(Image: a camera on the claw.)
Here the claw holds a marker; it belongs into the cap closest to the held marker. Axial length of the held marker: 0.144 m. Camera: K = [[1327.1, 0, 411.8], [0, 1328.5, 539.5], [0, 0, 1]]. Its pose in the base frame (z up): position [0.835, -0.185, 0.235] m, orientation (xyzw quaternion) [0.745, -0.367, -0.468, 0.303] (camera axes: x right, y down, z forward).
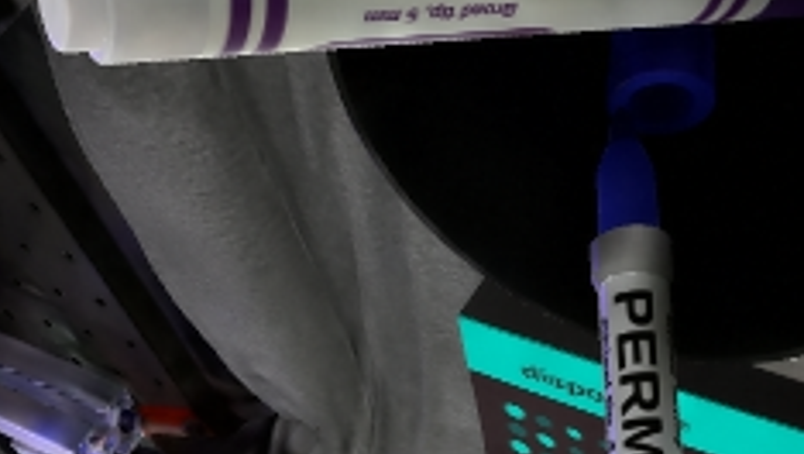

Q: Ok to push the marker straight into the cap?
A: Not yet. Tilt the marker's rear end 4.3 deg to the left, pivoting on its leading end. Move the marker 5.9 mm to the right and 1.6 mm away from the viewer. Then slide it straight in.
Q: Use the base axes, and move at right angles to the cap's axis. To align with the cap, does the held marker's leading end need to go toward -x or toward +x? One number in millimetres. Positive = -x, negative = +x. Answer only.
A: -1.1
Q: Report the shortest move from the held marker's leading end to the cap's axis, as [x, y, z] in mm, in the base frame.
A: [1.1, -5.4, -2.6]
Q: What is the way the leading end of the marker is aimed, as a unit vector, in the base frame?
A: [-0.04, 0.50, -0.87]
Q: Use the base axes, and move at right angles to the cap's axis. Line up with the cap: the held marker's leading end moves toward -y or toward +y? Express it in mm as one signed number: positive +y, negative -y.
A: -5.4
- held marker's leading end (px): (620, 109)
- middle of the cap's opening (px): (660, 104)
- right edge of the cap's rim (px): (693, 103)
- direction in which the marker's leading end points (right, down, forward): [-0.01, -0.95, 0.31]
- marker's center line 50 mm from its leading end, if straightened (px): (615, 422)
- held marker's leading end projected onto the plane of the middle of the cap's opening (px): (621, 99)
